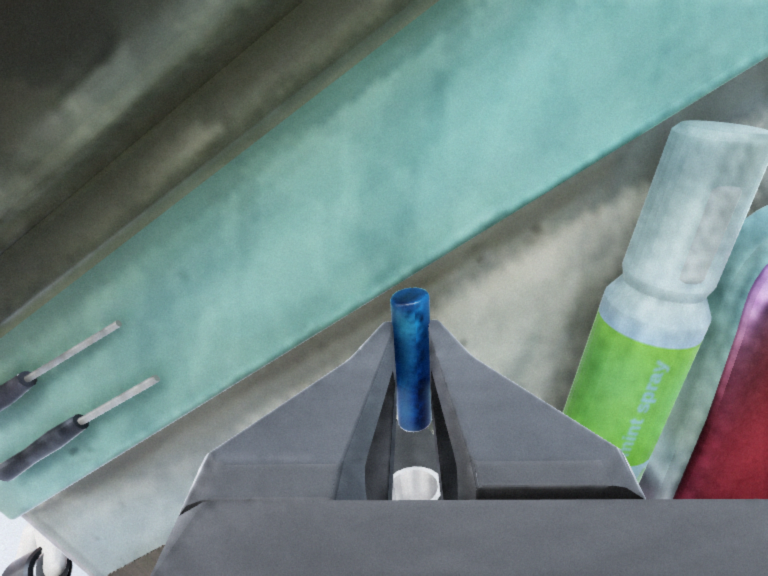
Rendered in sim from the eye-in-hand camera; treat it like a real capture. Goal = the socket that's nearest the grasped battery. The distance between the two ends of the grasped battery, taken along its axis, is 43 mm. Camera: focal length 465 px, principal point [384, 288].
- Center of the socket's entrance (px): [412, 487]
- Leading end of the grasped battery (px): [415, 421]
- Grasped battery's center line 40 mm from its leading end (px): [408, 304]
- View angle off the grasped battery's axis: 49°
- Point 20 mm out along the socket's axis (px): [405, 434]
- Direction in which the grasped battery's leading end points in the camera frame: [0.07, 0.90, 0.42]
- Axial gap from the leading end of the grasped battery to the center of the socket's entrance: 22.6 mm
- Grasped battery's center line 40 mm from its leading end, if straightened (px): [400, 299]
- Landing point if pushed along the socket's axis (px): [422, 481]
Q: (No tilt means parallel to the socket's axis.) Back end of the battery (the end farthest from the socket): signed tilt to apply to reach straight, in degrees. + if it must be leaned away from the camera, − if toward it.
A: 6°
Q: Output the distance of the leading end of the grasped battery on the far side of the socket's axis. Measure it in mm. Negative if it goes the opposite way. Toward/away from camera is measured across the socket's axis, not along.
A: 2.3
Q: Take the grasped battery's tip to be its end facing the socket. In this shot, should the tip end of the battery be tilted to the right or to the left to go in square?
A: It should be tilted to the right.
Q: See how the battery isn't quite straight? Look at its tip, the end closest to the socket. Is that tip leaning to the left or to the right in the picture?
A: Left
